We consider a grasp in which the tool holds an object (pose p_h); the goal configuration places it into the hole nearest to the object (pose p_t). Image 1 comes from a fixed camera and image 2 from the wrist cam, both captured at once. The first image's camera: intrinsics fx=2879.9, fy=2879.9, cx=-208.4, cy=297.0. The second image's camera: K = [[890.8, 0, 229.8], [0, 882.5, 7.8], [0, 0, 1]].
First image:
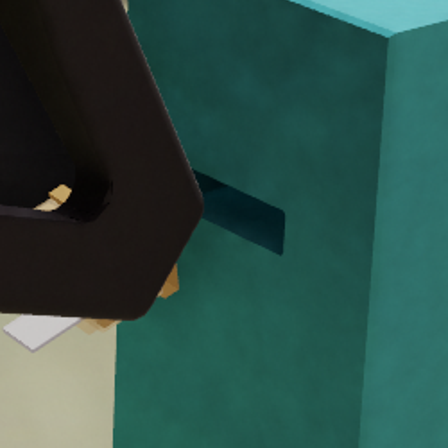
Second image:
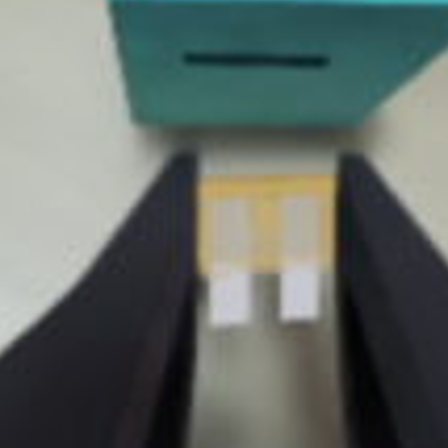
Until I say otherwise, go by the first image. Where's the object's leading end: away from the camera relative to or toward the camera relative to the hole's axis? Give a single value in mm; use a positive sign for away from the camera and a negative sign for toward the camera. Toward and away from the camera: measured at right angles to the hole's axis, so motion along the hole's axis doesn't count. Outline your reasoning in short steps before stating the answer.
The first image: leading end at (119, 235), hole at (225, 206)
The second image: leading end at (265, 177), hole at (257, 60)
Let g be the gap along the axis, d the offset away from the first image's camera, and s the offset downward in the first image
s ≈ 0.0 mm
In the first image it looks 11.5 mm out along the axis: 0.79 g + 0.62 d = 11.5
In the second image it looks 0.9 mm across the axis (right is positive): -0.92 d + 0.38 s = 0.9
Solving: g = 15.3 mm, d = -1.0 mm
Answer: -1.0
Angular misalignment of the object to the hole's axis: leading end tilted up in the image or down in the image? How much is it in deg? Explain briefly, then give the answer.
Leading end at (119, 235)
10 mm back along its center line: (48, 282)
If it were straight, that would be at (44, 256)
The difference has a component of 25.7 px down in the image
At about 9.58 px/mm, that's 25.7 / 9.58 = 2.7 mm
Its back end leans asin(2.7 / 10) = 16° that way, so its leading end points up in the image
Answer: Up, 16°
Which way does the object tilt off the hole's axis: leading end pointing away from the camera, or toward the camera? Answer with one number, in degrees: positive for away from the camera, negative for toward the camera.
-7
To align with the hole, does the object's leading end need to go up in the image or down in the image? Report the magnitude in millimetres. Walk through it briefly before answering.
Leading end at (119, 235), hole at (225, 206)
Gap along the axis ≈ 15.3 mm
Pushed straight in, it lands at (230, 204)
Its miss has a component of 0.1 px up in the image
Scale that way ≈ 9.21 px/mm
Offset = 0.1 / 9.21 = 0.0 mm
Answer: 0.0 mm
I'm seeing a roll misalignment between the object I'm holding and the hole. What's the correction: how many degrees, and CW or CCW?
9° CCW
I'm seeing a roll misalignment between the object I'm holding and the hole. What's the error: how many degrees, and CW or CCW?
9° CW
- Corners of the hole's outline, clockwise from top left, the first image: (169, 158), (285, 211), (283, 256), (167, 201)
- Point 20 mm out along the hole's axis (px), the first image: (79, 247)
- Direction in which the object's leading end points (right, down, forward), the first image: [0.79, -0.50, 0.36]
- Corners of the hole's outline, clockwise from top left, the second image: (184, 54), (334, 57), (327, 66), (183, 63)
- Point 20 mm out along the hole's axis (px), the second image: (258, 216)
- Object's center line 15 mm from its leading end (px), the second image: (264, 297)
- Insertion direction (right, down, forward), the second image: [0.00, -0.95, 0.30]
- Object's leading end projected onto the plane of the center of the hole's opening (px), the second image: (264, 59)
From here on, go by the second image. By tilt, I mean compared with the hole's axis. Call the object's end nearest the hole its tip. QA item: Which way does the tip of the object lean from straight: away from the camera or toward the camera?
The tip leans 17° toward the camera.
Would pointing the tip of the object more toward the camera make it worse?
Yes
